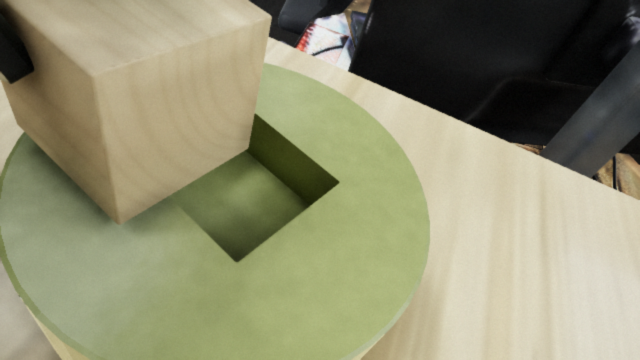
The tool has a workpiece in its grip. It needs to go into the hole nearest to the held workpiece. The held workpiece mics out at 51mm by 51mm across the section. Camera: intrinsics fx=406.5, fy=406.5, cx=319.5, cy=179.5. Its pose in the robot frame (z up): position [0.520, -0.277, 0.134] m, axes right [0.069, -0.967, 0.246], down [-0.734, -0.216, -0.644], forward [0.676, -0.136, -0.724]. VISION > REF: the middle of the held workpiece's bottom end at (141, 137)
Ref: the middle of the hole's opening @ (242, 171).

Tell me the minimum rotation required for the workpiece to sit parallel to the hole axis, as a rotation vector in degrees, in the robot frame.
[0, 0, 0]
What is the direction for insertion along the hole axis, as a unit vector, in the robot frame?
[0.00, 0.00, -1.00]
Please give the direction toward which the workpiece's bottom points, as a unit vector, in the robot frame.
[-0.01, 0.01, -1.00]
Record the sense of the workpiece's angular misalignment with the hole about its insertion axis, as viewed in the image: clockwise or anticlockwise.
anticlockwise
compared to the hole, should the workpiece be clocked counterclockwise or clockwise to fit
clockwise
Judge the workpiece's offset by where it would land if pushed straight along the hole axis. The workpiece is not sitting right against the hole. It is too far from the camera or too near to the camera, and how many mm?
Too far from the camera, by 8.8 mm.
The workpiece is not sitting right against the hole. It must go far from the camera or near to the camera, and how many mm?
Near to the camera, by 8.8 mm.
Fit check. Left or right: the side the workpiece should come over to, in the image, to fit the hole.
Right
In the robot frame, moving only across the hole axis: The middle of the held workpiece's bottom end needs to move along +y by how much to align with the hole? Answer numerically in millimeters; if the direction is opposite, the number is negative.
-34.9
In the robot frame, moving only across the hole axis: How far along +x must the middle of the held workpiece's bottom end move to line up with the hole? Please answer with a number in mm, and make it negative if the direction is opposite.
-0.2
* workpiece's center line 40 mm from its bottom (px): (131, 28)
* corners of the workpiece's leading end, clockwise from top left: (16, 125), (156, 74), (249, 148), (118, 227)
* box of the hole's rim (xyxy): [131, 106, 340, 263]
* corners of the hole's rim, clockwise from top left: (131, 159), (246, 106), (340, 182), (236, 263)
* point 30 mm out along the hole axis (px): (253, 106)
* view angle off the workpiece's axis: 46°
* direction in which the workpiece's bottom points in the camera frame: [-0.25, 0.65, 0.72]
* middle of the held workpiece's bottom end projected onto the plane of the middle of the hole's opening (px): (142, 149)
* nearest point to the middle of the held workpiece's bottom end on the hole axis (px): (244, 161)
